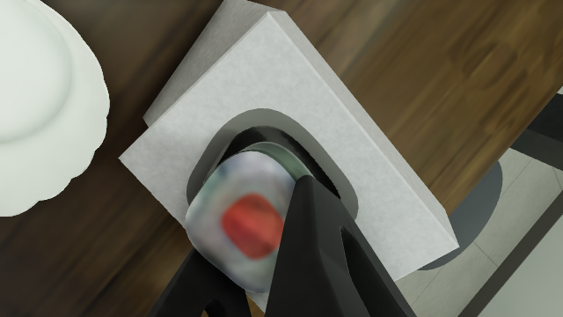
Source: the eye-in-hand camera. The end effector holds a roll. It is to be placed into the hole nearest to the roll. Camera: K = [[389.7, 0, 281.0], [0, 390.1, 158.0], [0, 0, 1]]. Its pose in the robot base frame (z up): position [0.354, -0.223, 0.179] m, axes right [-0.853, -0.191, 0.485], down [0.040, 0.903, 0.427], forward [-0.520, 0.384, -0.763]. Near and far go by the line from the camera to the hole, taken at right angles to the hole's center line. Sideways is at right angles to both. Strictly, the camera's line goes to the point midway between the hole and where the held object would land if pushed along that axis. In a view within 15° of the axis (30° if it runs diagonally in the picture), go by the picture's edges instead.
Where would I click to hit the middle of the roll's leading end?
[269, 208]
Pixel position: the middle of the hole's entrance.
[268, 195]
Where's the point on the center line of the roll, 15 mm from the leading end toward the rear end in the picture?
[251, 229]
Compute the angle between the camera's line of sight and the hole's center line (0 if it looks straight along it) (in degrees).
29°
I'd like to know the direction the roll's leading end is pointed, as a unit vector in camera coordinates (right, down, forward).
[0.27, -0.21, 0.94]
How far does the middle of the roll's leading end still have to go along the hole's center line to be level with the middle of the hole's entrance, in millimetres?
6 mm
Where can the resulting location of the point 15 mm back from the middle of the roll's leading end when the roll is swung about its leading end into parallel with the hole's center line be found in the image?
[255, 237]
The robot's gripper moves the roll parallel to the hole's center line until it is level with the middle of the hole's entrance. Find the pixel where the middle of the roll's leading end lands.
[274, 199]
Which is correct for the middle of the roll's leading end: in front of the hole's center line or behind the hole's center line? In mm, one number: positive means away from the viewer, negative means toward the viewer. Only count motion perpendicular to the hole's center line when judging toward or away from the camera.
0
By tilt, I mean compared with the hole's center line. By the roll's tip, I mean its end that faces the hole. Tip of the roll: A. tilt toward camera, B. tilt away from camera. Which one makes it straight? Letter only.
A
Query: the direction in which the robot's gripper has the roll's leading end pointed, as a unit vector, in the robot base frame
[-0.73, 0.12, -0.68]
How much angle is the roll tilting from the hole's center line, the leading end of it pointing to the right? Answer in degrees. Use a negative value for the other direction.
7
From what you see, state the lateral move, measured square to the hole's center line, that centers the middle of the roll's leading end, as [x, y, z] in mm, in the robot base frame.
[1.4, -0.6, -1.3]
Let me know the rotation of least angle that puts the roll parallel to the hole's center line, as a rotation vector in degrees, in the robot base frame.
[-5, -6, 4]
